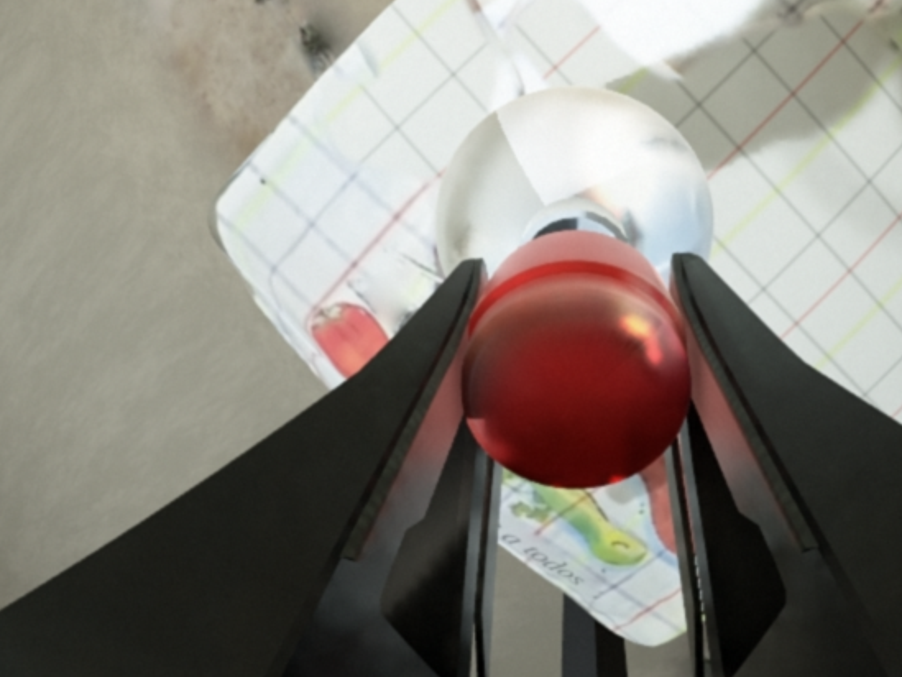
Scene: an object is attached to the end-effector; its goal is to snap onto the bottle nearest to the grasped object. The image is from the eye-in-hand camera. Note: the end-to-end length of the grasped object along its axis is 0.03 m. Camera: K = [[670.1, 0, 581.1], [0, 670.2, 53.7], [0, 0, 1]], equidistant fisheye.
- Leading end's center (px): (576, 318)
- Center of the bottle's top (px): (574, 267)
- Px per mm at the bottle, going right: 5.3
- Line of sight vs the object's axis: 18°
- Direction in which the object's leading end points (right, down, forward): [-0.01, 0.08, 1.00]
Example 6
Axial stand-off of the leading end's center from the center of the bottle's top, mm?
Can't tell exactly from nearly end-on: probably 17 to 31 mm. A side view would settle it.
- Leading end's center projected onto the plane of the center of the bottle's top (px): (576, 275)
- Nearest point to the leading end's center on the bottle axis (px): (574, 308)
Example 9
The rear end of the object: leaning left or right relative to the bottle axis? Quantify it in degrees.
0°
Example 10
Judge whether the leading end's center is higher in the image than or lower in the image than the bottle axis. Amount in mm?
Lower, 1.6 mm
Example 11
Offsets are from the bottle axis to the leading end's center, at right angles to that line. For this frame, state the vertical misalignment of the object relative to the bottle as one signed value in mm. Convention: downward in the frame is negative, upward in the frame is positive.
-1.6 mm
